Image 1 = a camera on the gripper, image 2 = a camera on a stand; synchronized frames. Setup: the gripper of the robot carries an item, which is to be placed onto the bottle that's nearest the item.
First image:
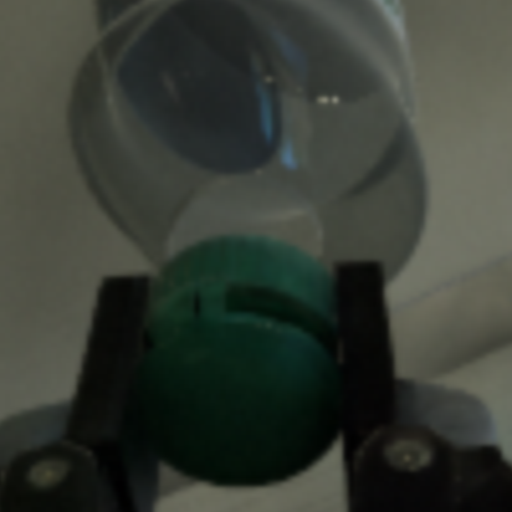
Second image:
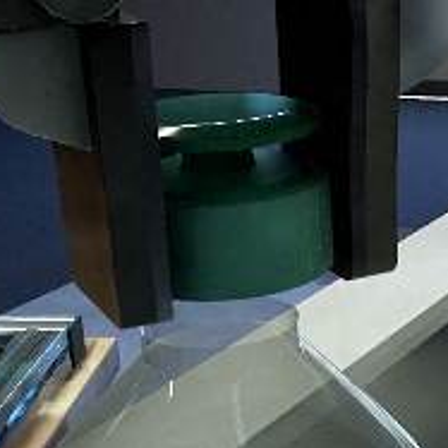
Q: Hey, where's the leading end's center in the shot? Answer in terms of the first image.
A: (244, 321)
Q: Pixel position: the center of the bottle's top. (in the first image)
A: (245, 241)
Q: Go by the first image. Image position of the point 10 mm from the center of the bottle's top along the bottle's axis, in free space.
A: (243, 275)
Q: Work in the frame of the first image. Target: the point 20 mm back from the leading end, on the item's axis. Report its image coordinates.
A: (239, 407)
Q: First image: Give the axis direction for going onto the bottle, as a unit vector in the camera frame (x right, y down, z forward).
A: [0.06, -0.54, 0.84]
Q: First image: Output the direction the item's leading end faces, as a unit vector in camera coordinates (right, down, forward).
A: [0.06, -0.55, 0.83]
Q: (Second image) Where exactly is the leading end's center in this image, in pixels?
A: (226, 266)
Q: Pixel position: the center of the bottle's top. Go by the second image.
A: (221, 347)
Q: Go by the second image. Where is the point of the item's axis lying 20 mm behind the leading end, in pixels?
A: (214, 120)
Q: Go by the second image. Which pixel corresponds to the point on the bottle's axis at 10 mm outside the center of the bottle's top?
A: (215, 282)
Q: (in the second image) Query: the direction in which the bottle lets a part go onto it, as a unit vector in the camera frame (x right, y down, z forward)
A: [0.06, 0.90, 0.43]
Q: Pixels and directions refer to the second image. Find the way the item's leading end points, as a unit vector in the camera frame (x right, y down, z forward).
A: [0.05, 0.89, 0.45]
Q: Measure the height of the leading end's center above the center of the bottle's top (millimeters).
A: 13.7 mm
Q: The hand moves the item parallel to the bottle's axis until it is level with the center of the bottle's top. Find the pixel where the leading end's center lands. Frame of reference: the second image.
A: (235, 359)
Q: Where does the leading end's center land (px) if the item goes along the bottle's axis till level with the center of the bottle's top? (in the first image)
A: (247, 272)
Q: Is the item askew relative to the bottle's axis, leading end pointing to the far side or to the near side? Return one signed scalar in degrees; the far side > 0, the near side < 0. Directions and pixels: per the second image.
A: 1
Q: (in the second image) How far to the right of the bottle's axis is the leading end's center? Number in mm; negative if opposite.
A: 1.8
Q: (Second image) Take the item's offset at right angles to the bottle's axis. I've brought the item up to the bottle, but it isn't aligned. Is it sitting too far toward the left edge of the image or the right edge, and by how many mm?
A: The right edge, 1.8 mm
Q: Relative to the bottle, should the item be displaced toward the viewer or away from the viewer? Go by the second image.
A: Away from the viewer
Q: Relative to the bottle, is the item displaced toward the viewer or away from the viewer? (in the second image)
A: Toward the viewer
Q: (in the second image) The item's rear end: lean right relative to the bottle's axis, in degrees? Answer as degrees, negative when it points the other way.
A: 0
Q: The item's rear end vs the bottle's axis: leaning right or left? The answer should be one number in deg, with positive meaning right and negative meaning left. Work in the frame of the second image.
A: 0
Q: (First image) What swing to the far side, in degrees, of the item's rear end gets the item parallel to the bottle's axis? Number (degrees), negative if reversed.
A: -1
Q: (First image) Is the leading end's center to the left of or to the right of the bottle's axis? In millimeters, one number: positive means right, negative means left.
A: 0.5
